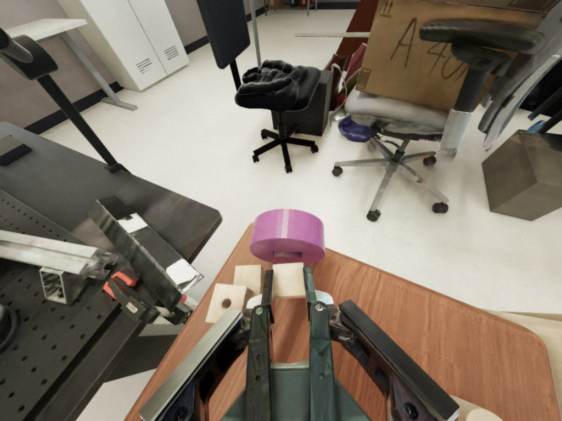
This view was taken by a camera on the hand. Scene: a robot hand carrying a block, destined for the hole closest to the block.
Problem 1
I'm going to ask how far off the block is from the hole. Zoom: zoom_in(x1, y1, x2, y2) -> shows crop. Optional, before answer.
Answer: zoom_in(240, 240, 340, 340)
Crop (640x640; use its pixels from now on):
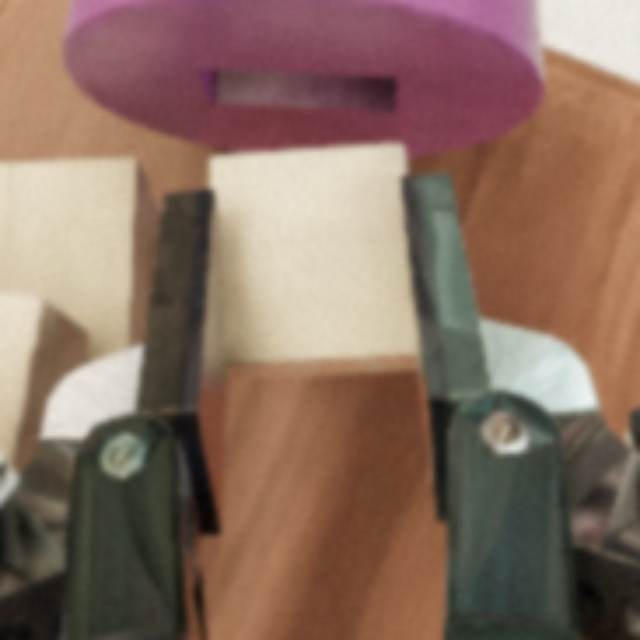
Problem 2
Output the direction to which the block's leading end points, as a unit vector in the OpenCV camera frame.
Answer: [-0.04, -0.83, 0.55]
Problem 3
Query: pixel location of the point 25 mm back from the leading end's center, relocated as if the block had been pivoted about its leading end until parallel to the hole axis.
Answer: (298, 336)
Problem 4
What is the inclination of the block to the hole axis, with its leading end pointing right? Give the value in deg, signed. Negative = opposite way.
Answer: -7.0
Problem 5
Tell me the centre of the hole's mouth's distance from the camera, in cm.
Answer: 19.4 cm
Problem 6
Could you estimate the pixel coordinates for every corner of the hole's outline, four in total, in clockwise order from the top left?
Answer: (197, 68), (396, 77), (396, 112), (210, 102)
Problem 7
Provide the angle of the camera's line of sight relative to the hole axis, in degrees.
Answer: 70.8°
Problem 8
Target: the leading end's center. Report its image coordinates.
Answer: (309, 161)
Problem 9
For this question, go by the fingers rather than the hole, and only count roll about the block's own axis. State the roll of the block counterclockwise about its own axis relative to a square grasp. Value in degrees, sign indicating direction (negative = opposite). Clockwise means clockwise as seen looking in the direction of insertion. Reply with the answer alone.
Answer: 0.2
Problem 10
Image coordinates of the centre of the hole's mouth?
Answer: (299, 90)
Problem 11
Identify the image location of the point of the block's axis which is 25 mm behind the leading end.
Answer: (320, 336)
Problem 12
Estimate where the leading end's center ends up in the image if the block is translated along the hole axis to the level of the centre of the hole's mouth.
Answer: (313, 87)
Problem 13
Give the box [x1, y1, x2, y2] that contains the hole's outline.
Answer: [197, 68, 396, 112]
